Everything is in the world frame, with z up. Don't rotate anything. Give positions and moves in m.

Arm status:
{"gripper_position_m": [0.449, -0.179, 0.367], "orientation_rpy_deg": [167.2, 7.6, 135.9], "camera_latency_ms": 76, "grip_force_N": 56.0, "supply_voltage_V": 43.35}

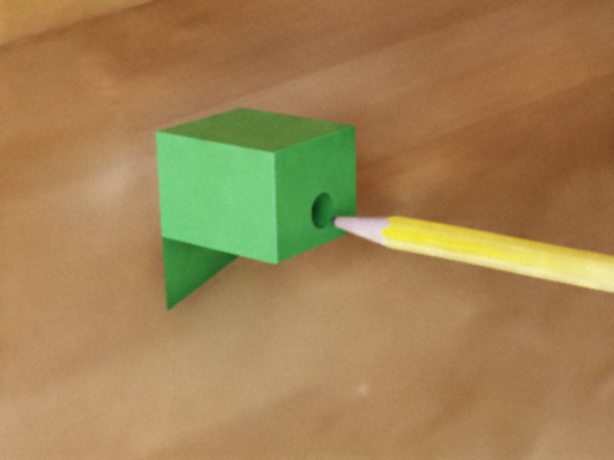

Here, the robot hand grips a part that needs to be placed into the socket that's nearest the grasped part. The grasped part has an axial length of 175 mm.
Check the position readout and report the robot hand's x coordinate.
0.449

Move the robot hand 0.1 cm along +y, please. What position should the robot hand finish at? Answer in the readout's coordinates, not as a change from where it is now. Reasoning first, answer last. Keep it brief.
Now at [0.449, -0.179, 0.367]
Move by [0.000, 0.001, 0.000]
x: 0.449 + 0.000 = 0.449
y: -0.179 + 0.001 = -0.178
z: 0.367 + 0.000 = 0.367
Answer: [0.449, -0.178, 0.367]
